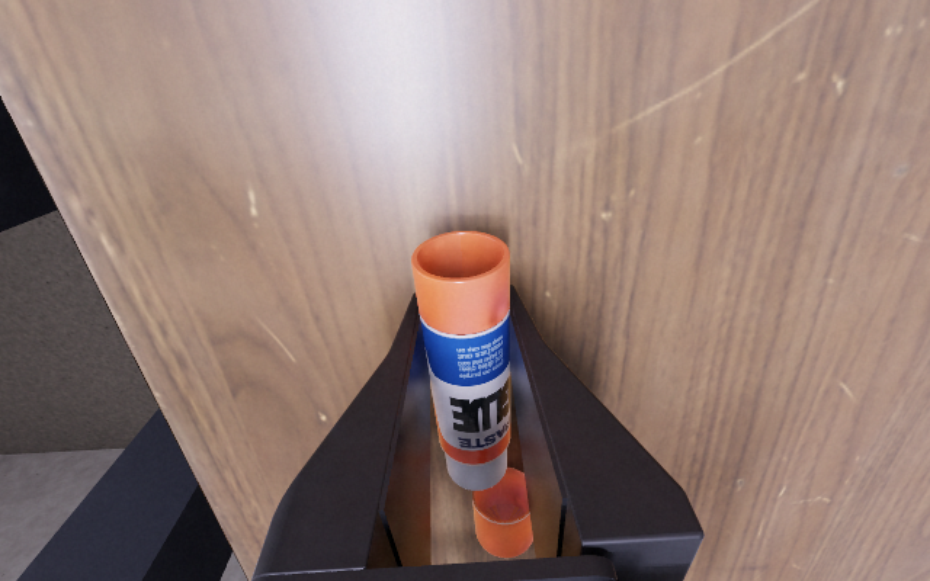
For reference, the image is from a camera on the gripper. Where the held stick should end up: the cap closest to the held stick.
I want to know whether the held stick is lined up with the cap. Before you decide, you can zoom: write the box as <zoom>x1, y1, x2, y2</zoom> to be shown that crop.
<zoom>240, 190, 610, 560</zoom>
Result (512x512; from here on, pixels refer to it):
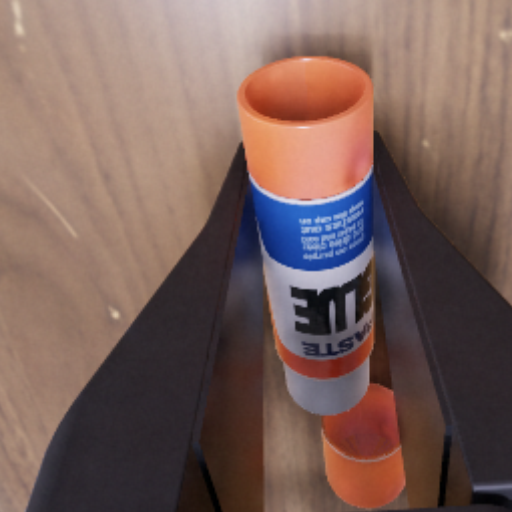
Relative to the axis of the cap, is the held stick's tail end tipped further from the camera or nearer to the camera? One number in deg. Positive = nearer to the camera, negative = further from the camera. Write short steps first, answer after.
If it were straight, the held stick would be seen about 40° from end-on
It's seen about 33° from end-on
Its tail end leans 40 - 33 = 7° nearer to the camera, so its leading end points further from the camera
Answer: +7
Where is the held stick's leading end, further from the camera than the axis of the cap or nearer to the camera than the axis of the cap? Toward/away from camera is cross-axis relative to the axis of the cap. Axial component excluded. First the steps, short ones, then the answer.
Leading end at (327, 375), cap at (364, 418)
Gap along the axis ≈ 23.1 mm
Pushed straight in, it lands at (331, 427)
Its miss has a component of 8.3 px nearer to the camera
Scale that way ≈ 2.89 px/mm
Offset = 8.3 / 2.89 = 2.9 mm
Answer: nearer
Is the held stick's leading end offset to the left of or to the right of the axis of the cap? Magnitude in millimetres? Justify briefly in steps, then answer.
Leading end at (327, 375), cap at (364, 418)
Gap along the axis ≈ 23.1 mm
Pushed straight in, it lands at (331, 427)
Its miss has a component of 33.7 px to the left
Scale that way ≈ 3.25 px/mm
Offset = 33.7 / 3.25 = 10.4 mm
Answer: 10.4 mm left
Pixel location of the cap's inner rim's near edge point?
(368, 456)
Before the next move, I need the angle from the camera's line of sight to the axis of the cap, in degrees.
37
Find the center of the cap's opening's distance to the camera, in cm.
20.7 cm
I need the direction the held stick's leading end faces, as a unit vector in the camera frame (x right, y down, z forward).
[0.06, 0.81, 0.58]
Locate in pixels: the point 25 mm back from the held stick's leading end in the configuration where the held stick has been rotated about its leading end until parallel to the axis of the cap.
(322, 311)
